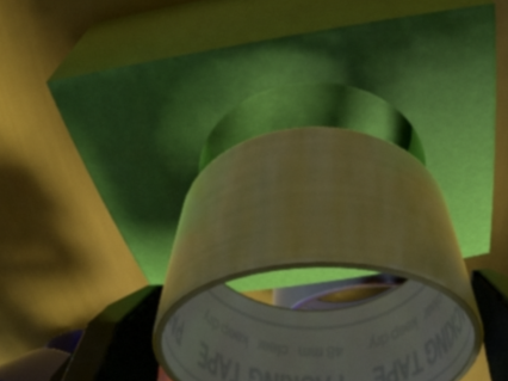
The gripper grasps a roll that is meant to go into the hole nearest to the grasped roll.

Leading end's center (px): (315, 236)
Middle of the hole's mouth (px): (313, 181)
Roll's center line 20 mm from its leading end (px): (316, 288)
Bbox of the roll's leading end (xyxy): [182, 126, 447, 313]
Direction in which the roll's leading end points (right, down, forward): [-0.04, -0.50, 0.87]
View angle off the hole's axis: 40°
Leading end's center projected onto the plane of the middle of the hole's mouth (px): (311, 166)
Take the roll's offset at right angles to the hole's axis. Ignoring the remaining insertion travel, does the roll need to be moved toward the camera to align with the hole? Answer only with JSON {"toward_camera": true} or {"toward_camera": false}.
{"toward_camera": false}
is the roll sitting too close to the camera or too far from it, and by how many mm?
too close to the camera, 7 mm
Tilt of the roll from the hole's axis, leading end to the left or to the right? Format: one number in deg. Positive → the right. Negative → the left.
1
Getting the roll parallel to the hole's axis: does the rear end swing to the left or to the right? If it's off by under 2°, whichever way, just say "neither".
neither
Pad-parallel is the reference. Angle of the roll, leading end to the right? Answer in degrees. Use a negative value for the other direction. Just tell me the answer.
0
